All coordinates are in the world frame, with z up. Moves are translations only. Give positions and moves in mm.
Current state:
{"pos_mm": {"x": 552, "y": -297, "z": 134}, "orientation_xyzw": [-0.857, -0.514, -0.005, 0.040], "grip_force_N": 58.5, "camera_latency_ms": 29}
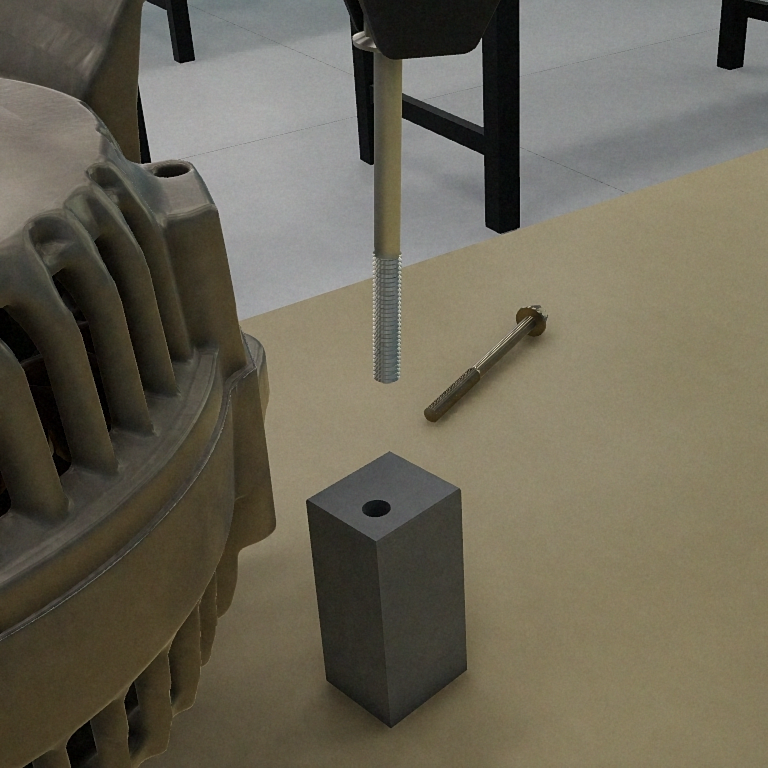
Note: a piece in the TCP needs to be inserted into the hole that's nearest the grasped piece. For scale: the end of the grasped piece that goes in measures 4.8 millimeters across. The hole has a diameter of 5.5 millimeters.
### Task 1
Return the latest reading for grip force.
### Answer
58.5 N
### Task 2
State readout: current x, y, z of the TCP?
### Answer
{"x": 552, "y": -297, "z": 134}
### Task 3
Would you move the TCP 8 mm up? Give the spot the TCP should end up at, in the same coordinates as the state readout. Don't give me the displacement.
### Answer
{"x": 552, "y": -297, "z": 142}
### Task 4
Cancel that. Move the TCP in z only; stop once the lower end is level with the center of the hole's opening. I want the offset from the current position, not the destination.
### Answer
{"x": 0, "y": 0, "z": -29}
